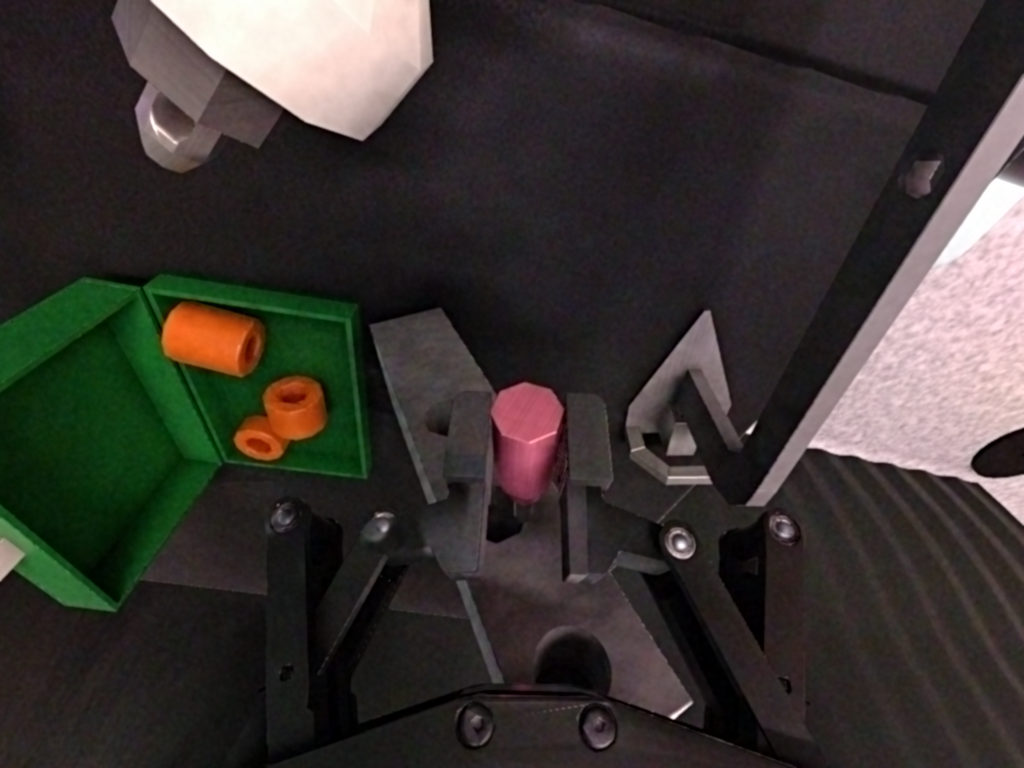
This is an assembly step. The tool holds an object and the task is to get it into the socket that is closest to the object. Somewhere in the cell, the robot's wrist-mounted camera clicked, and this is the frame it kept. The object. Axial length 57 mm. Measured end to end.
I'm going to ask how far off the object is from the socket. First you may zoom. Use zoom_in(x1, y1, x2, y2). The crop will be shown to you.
zoom_in(400, 360, 620, 580)
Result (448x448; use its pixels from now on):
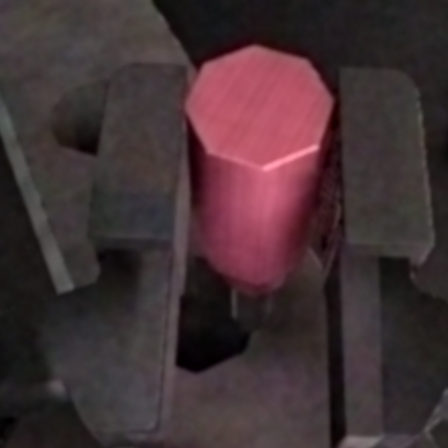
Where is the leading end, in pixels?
[251, 324]
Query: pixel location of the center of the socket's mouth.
[195, 311]
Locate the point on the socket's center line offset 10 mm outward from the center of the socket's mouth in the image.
[192, 274]
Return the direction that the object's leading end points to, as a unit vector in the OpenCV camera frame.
[0.01, 0.63, 0.78]
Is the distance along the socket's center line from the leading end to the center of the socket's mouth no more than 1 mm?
Yes
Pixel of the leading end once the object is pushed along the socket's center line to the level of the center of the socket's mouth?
[251, 327]
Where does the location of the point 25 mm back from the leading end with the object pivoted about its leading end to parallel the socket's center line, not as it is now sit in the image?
[251, 223]
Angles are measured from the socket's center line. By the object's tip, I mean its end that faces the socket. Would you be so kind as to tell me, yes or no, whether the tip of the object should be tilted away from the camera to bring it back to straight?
No
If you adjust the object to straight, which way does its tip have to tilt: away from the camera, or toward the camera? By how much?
Toward the camera, 9 degrees
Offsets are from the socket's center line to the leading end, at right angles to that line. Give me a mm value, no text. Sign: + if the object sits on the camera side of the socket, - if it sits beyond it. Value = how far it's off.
3
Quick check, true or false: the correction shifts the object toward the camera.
False
